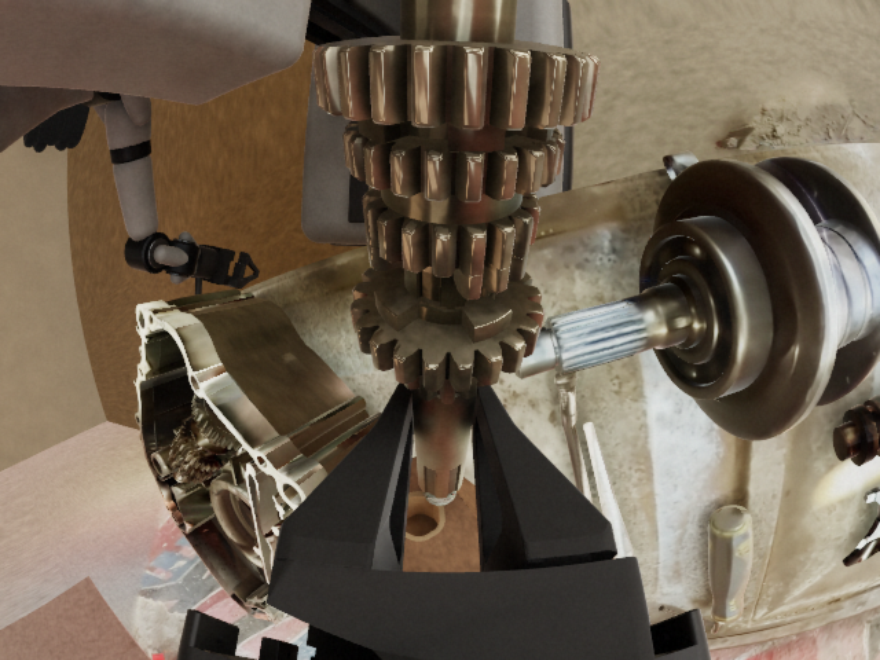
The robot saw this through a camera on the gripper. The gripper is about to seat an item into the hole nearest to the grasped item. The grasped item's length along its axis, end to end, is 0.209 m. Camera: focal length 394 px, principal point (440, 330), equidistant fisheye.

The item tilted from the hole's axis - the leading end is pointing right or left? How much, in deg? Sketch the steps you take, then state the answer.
Leading end at (439, 490)
50 mm back along its center line: (441, 443)
If it were straight, that would be at (441, 444)
The difference has a component of 0.6 px right
At about 2.55 px/mm, that's 0.6 / 2.55 = 0.2 mm
Its tail end leans asin(0.2 / 50) = 0° that way
Final answer: 0°

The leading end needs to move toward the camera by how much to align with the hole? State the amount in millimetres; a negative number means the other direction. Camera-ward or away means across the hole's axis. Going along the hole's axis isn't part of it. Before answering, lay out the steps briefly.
Leading end at (439, 490), hole at (418, 515)
Gap along the axis ≈ 10.5 mm
Pushed straight in, it lands at (439, 498)
Its miss has a component of 17.2 px away from the camera
Scale that way ≈ 1.77 px/mm
Offset = 17.2 / 1.77 = 9.7 mm
Final answer: +9.7

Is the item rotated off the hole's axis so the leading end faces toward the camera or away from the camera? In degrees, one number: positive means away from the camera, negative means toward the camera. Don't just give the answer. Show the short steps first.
If it were straight, the item would be seen about 21° from end-on
It's seen about 22° from end-on
Its tail end leans 22 - 21 = 1° away from the camera, so its leading end points toward the camera
Final answer: -1
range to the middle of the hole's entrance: 20.9 cm
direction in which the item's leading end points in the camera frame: [-0.02, 0.71, 0.70]
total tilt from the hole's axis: 1°
